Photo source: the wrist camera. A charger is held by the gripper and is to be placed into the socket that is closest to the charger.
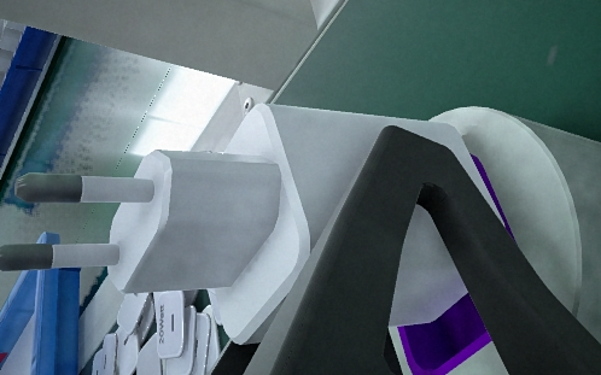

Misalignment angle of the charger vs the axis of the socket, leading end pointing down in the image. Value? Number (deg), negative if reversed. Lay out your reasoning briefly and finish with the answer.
Leading end at [437, 222]
50 mm back along its center line: [208, 223]
If it were straight, that would be at [212, 185]
The difference has a component of 38.9 px down in the image
At about 6.08 px/mm, that's 38.9 / 6.08 = 6.4 mm
Its rear end leans asin(6.4 / 50) = 7° that way, so its leading end points up in the image
Answer: -7

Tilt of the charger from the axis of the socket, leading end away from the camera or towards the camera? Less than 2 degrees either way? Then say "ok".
ok

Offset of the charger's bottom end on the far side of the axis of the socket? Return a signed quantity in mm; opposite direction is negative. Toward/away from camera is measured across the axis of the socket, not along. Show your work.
Leading end at [437, 222], socket at [444, 266]
Gap along the axis ≈ 4.9 mm
Pushed straight in, it lands at [454, 225]
Its miss has a component of 4.8 px towards the camera
Scale that way ≈ 3.18 px/mm
Offset = 4.8 / 3.18 = 1.5 mm
Answer: -1.5

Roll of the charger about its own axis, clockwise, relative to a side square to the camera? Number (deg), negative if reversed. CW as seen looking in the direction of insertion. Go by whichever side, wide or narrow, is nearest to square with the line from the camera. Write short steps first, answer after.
Across its leading end, its midline runs from [409, 159] to [468, 294]
Square to the camera, that would run from [436, 144] to [438, 304]
So it's rolled about 33° counterclockwise
Answer: -33

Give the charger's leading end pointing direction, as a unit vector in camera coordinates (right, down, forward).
[0.80, 0.07, 0.60]

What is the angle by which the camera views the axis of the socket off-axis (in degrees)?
48
